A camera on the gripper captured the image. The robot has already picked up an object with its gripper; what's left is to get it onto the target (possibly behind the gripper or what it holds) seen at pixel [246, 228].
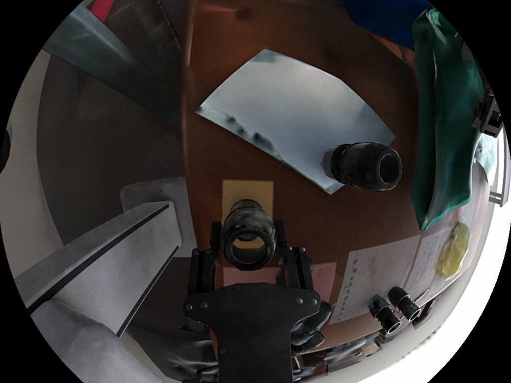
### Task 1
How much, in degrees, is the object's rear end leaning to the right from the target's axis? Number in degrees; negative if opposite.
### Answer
0
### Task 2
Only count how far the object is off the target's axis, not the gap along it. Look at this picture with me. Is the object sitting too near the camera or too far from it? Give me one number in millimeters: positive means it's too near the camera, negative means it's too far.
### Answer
+12.1 mm
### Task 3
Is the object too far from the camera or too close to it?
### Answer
Too close to the camera, by 12.1 mm.
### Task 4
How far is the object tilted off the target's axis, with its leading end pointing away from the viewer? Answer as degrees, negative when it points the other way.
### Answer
6
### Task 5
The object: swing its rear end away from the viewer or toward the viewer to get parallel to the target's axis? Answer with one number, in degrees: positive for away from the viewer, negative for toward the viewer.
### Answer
6
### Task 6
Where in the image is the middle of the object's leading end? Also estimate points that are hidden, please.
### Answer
x=248, y=230
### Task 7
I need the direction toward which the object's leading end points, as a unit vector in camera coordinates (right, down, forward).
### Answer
[-0.04, -0.08, 1.00]
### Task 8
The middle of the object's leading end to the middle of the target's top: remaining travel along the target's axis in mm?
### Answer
Hard to tell from this far: probably 26 to 47 mm. A closer look would help.
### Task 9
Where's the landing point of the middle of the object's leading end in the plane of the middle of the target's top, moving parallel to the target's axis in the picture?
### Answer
x=248, y=218
